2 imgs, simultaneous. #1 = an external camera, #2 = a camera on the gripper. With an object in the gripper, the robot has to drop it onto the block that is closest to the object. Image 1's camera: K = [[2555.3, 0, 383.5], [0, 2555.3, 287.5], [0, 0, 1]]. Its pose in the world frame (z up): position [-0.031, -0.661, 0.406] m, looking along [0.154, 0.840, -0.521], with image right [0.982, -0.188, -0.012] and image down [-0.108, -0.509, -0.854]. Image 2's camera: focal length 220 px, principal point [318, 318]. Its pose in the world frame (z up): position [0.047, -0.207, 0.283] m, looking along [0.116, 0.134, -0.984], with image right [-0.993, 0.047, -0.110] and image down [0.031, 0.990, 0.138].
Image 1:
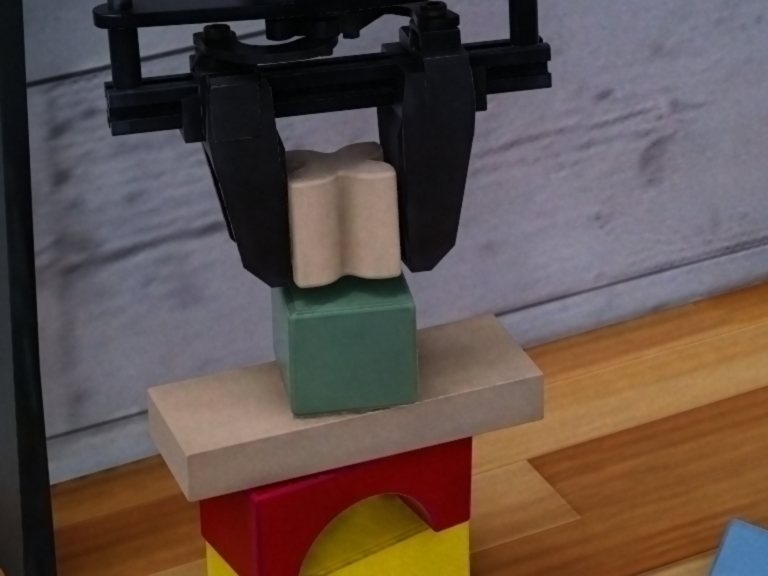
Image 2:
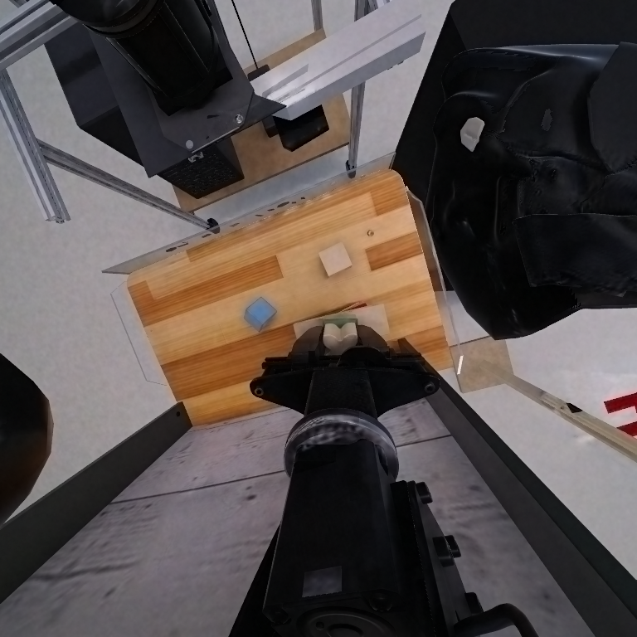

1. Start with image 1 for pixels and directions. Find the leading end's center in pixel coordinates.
[341, 265]

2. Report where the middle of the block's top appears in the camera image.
[340, 274]

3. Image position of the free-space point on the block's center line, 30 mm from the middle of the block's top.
[338, 159]

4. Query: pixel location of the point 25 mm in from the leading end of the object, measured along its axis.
[335, 161]

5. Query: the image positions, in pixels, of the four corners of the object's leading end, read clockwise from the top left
[281, 253], [384, 241], [404, 278], [296, 290]

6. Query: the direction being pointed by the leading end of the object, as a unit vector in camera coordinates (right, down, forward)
[0.05, 0.93, 0.36]

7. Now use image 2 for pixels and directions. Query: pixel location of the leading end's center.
[340, 336]

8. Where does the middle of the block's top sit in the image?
[340, 336]

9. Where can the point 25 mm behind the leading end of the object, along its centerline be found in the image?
[340, 350]

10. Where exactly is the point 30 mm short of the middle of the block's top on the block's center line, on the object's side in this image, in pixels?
[340, 345]

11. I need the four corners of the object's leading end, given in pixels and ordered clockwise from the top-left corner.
[324, 322], [355, 321], [355, 350], [326, 350]

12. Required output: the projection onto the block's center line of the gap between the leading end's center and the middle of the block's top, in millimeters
2.4 mm

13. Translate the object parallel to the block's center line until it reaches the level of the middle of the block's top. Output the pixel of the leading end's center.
[340, 336]

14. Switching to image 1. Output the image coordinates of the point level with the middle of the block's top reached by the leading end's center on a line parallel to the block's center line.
[342, 274]

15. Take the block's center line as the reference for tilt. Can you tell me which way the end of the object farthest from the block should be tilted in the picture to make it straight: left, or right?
Right

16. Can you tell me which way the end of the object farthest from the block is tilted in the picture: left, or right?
Left

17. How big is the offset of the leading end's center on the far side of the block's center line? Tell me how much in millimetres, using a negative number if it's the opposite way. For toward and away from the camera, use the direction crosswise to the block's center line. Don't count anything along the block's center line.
0.1

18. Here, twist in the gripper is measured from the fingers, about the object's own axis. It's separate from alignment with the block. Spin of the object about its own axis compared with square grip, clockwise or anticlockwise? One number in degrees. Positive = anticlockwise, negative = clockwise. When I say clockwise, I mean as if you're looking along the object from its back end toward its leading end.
-1.4

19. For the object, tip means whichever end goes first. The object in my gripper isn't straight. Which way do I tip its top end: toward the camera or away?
Toward the camera.

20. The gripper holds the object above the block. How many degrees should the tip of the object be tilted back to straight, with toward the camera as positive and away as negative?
-10.2°
